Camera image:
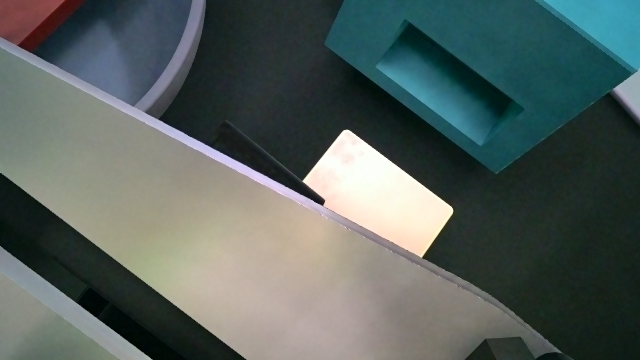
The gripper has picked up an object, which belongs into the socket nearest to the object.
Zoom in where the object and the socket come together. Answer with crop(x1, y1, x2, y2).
crop(320, 0, 640, 320)
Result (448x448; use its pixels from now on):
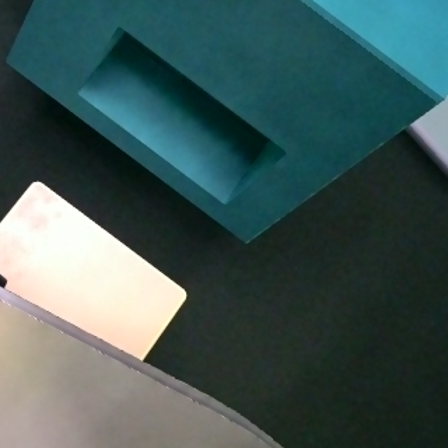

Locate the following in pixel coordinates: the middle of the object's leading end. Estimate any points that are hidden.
[102, 246]

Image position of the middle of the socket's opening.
[175, 120]

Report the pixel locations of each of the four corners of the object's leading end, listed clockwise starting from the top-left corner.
[37, 176], [190, 293], [161, 309], [24, 204]

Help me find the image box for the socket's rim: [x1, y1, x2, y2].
[76, 25, 287, 205]

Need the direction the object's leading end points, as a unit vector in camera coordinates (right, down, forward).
[0.61, -0.77, 0.21]

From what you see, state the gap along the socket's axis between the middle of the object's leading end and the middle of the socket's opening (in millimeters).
33.7

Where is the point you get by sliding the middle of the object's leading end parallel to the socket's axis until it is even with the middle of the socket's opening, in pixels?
[185, 129]

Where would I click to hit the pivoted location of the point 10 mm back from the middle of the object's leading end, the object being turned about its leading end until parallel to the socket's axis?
[75, 284]

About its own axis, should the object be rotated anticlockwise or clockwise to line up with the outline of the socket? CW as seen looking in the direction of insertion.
Clockwise

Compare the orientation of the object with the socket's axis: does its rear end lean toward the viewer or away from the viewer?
Away

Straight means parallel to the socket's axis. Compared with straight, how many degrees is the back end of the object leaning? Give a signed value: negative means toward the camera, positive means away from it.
+11.8°
